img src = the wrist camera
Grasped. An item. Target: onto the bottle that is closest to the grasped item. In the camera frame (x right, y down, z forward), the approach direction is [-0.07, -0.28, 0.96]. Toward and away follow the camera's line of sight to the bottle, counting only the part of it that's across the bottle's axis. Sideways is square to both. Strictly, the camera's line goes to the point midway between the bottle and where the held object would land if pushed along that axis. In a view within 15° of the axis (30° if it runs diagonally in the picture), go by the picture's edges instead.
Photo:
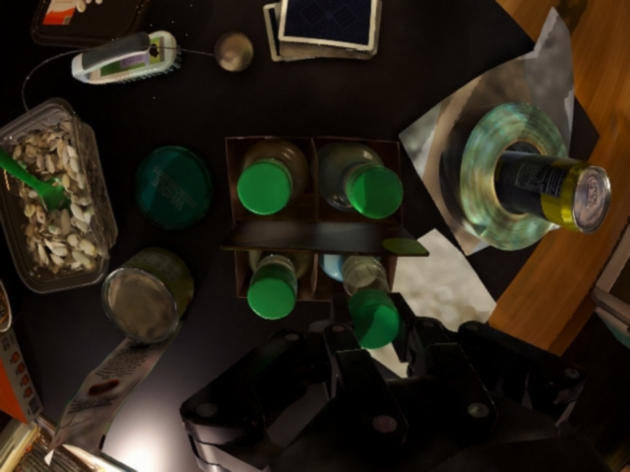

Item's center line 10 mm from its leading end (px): (371, 319)
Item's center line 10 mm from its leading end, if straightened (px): (372, 320)
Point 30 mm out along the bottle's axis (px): (386, 322)
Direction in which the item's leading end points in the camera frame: [-0.02, -0.21, 0.98]
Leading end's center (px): (368, 310)
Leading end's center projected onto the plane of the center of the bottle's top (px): (364, 302)
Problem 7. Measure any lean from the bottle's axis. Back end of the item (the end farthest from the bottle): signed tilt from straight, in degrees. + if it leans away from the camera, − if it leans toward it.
-5°
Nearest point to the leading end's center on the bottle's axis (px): (375, 300)
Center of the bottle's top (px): (371, 293)
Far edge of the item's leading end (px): (377, 329)
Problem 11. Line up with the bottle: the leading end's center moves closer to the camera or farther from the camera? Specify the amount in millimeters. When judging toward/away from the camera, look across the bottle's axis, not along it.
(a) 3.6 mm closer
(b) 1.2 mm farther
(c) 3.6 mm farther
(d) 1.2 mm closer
a
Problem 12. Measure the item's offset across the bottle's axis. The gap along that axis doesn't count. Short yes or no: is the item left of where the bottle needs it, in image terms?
Yes
